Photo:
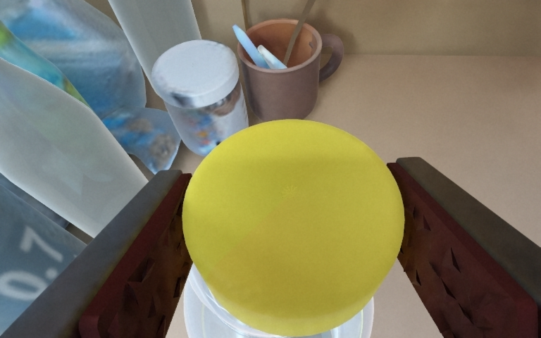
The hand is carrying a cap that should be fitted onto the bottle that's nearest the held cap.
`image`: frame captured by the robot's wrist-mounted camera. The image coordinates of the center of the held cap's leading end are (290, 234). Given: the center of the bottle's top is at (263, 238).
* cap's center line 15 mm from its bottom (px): (290, 199)
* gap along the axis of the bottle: 2.8 mm
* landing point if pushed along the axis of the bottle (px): (291, 239)
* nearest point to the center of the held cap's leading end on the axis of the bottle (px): (262, 234)
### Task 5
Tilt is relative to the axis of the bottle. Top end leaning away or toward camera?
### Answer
away
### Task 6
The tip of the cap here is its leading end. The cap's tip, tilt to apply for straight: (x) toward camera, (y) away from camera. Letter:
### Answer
y
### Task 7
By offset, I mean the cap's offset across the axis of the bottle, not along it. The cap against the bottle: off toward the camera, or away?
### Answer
toward the camera
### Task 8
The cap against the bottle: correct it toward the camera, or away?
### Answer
away
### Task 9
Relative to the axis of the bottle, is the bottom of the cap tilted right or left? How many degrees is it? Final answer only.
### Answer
left, 2 deg
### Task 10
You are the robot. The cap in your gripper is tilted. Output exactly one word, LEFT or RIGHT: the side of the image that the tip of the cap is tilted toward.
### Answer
LEFT
